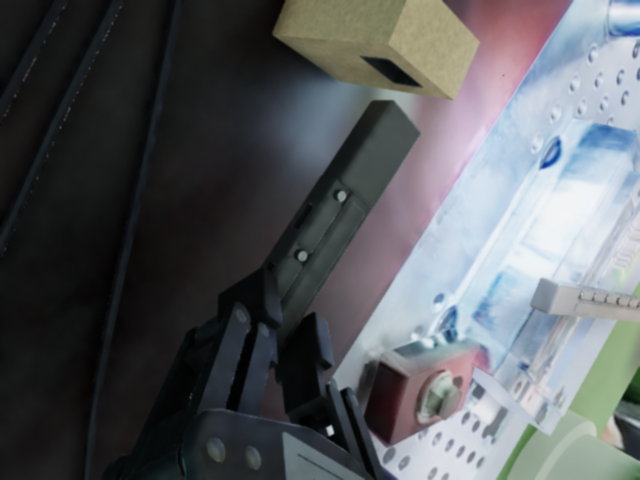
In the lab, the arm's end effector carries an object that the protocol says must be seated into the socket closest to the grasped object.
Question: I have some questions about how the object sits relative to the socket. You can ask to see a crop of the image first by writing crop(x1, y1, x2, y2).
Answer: crop(210, 20, 520, 330)
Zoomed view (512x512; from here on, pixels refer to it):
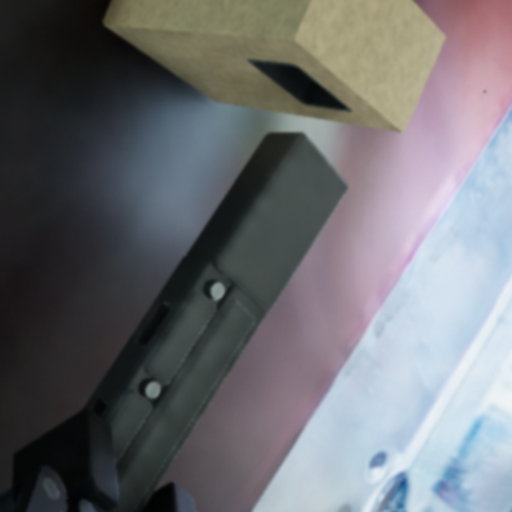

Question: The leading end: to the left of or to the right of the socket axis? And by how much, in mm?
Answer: right, 7.6 mm

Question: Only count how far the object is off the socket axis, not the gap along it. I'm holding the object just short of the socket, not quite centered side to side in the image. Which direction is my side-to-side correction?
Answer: Leftward.

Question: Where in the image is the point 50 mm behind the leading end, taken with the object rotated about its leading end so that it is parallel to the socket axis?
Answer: (215, 377)

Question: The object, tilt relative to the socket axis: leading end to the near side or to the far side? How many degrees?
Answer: far side, 12°

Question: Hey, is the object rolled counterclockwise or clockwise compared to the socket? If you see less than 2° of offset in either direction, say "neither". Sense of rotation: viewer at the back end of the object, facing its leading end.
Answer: counterclockwise

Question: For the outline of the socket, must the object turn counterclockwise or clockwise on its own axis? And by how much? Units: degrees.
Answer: clockwise, 10°

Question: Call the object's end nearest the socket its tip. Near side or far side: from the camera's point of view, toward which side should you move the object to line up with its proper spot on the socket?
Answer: Near side

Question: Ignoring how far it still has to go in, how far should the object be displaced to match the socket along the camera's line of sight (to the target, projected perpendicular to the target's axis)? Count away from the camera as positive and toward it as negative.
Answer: -4.9 mm

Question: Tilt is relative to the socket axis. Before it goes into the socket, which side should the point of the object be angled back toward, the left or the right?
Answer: It should be angled back toward the left.

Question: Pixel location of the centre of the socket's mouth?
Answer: (300, 86)

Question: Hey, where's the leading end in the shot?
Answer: (310, 157)

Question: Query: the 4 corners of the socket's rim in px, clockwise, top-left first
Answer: (250, 61), (296, 66), (349, 109), (303, 103)

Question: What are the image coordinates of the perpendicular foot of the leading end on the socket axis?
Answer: (277, 138)

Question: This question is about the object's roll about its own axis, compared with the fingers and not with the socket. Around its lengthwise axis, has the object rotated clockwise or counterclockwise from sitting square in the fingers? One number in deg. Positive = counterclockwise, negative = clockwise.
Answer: +3

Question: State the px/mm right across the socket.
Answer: 4.9

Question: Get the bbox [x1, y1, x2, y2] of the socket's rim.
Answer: [250, 61, 349, 109]
